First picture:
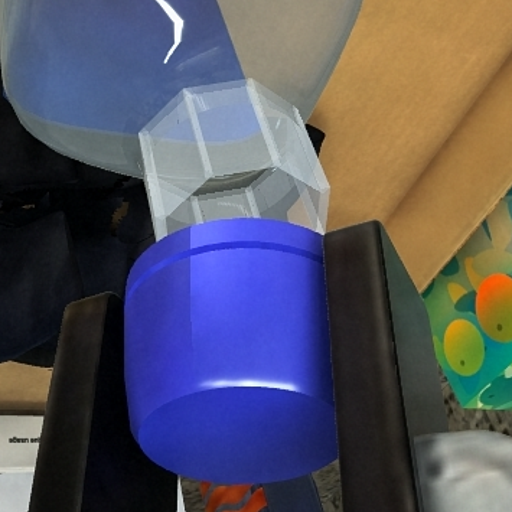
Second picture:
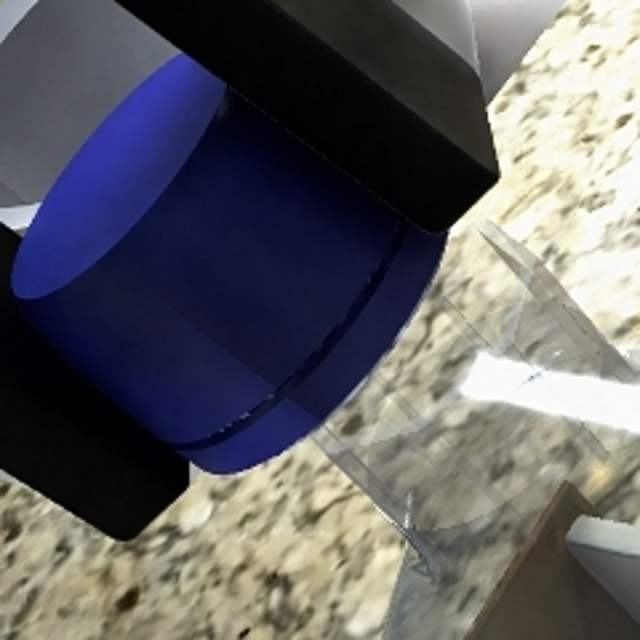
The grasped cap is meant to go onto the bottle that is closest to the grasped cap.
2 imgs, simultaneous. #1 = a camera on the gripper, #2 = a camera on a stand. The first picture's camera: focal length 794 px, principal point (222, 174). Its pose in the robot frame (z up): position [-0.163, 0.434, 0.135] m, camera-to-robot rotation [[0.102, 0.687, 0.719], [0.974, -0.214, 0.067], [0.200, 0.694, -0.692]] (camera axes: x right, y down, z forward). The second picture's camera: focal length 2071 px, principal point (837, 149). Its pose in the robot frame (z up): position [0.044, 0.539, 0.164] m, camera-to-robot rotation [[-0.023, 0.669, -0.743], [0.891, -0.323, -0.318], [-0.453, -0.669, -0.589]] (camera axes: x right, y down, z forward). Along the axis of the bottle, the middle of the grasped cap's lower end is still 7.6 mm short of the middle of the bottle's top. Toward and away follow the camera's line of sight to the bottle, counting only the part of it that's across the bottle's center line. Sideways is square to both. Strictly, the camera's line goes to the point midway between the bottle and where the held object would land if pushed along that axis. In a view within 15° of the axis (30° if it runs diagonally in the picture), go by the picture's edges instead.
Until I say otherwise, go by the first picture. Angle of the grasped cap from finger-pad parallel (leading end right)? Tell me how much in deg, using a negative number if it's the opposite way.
-1
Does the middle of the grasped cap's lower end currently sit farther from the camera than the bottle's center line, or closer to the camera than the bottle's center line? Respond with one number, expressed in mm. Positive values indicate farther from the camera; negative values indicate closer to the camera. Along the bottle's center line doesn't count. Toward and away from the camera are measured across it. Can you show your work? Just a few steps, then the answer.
The first picture: leading end at (242, 288), bottle at (243, 226)
The second picture: leading end at (327, 315), bottle at (409, 331)
Let g be the gap along the axis, d the offset away from the first picture's camera, and s the offset to the right in the first picture
s ≈ -2.5 mm
In the first picture it looks 8.1 mm out along the axis: 0.77 g + 0.64 d + 0.01 s = 8.1
In the second picture it looks 5.5 mm out along the axis: 0.84 g - 0.45 d - 0.29 s = 5.5
Solving: g = 7.6 mm, d = 3.6 mm
Answer: 3.6
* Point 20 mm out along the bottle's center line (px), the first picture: (279, 347)
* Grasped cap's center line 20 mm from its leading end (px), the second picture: (137, 176)
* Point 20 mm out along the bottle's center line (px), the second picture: (267, 179)
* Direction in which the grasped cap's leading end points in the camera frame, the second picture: [0.63, 0.59, 0.51]
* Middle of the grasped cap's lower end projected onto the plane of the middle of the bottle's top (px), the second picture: (380, 370)
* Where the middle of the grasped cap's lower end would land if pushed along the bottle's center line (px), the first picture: (230, 246)
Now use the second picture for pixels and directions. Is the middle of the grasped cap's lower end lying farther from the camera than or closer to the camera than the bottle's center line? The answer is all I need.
Closer
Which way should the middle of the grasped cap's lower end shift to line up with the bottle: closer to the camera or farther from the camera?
Farther
